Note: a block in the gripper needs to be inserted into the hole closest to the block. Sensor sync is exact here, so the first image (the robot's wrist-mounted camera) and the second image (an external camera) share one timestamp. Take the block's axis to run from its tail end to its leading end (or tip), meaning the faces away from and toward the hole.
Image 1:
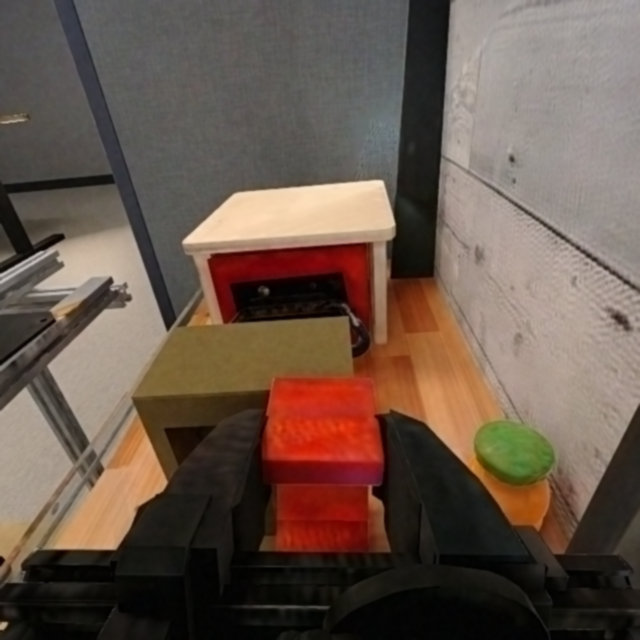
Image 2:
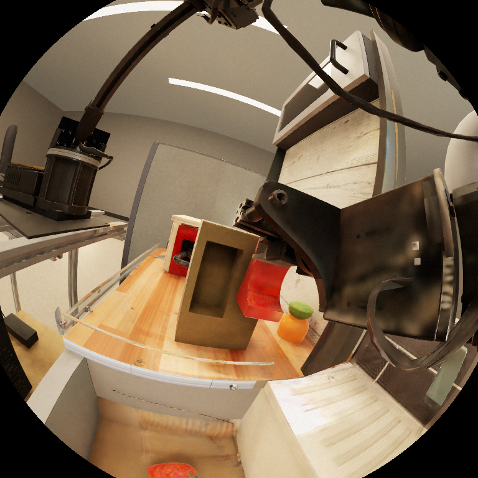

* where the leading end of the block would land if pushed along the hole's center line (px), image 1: [323, 445]
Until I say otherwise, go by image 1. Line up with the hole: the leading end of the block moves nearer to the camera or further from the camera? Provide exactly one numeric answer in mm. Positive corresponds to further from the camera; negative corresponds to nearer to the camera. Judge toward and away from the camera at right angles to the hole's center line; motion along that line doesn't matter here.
27.4
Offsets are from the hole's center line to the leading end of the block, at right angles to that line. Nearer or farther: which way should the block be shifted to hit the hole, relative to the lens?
Farther
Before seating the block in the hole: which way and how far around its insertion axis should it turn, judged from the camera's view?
counterclockwise 4.4°
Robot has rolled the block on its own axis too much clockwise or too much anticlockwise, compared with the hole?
clockwise
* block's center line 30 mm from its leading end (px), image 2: [279, 283]
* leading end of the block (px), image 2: [264, 269]
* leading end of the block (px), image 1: [323, 448]
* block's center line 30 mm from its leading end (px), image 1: [321, 538]
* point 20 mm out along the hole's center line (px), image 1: [213, 542]
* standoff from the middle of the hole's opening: 1.1 mm
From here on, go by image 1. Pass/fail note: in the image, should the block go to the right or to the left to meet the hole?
To the left
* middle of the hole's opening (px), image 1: [227, 487]
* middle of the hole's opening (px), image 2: [215, 282]
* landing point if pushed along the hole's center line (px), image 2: [263, 269]
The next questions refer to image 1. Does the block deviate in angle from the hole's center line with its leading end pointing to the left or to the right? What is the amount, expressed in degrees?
left, 0.1°
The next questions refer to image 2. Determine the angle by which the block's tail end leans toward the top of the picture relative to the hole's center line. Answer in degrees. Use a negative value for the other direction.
-0.3
